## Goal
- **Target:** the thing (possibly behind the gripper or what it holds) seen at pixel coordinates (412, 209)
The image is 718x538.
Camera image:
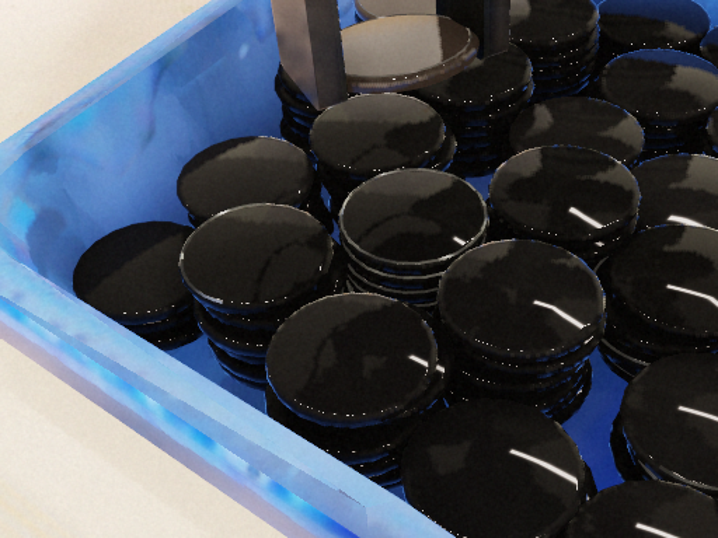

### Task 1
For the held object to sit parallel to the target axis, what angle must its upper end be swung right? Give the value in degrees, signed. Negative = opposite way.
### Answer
4.1

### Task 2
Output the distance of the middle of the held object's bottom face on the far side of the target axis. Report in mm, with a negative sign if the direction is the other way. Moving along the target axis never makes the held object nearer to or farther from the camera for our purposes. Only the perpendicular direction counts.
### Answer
5.1

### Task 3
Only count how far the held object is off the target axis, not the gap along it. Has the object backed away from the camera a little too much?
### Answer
Yes

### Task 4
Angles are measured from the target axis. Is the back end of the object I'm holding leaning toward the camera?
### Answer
No.
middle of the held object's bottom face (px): [395, 57]
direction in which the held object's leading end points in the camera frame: [0.14, 0.82, 0.56]
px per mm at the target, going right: 4.1
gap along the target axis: 39.4 mm
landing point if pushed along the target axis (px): [402, 196]
